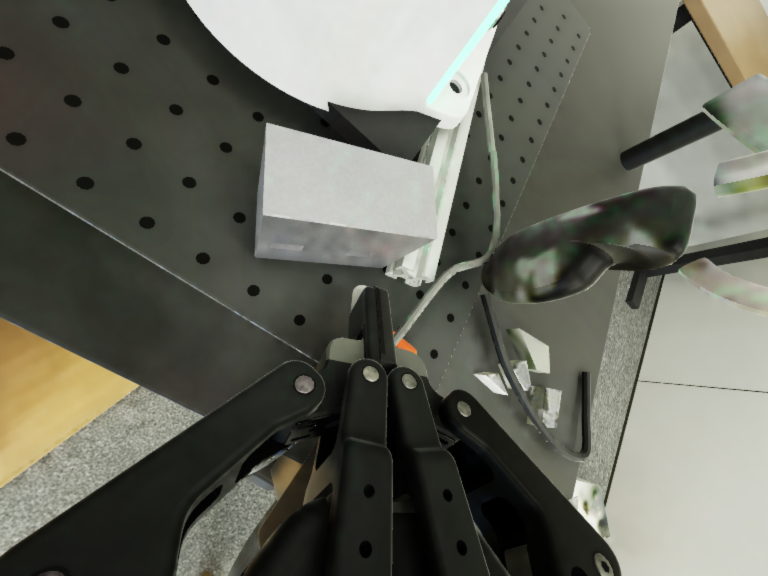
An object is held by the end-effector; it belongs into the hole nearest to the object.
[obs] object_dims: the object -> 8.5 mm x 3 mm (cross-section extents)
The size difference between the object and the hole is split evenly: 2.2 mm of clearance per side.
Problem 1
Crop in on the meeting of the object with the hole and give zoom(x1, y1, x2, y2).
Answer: zoom(300, 220, 400, 320)
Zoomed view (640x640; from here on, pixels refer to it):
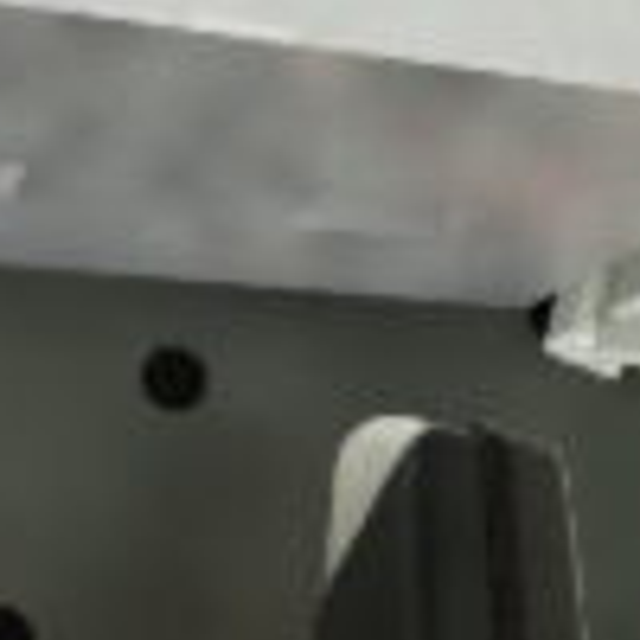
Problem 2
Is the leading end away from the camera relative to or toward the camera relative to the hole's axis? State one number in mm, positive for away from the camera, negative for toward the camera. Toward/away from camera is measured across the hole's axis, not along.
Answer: -1
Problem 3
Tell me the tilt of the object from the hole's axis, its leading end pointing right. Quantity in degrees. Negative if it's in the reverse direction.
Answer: 6
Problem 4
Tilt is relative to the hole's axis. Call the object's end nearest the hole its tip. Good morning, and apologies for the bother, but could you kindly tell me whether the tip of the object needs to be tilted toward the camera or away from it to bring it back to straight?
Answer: Toward
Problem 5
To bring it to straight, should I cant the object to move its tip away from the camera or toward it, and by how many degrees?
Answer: Tip toward the camera, 9°
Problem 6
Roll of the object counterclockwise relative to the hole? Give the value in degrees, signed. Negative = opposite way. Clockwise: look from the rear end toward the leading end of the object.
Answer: 23
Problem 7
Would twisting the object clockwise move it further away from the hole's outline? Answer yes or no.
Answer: No
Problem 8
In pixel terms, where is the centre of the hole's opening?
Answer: (384, 220)
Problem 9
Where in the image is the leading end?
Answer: (402, 424)
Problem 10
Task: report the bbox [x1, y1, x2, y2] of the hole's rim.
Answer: [285, 197, 484, 241]
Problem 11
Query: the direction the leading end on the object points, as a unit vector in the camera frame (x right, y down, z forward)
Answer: [0.07, -0.94, 0.33]
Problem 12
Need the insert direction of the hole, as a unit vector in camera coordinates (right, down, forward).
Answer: [-0.03, -0.98, 0.17]
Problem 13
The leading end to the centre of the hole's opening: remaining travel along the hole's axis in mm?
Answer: 16 mm
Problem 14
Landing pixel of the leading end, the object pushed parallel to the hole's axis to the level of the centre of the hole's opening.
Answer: (398, 217)
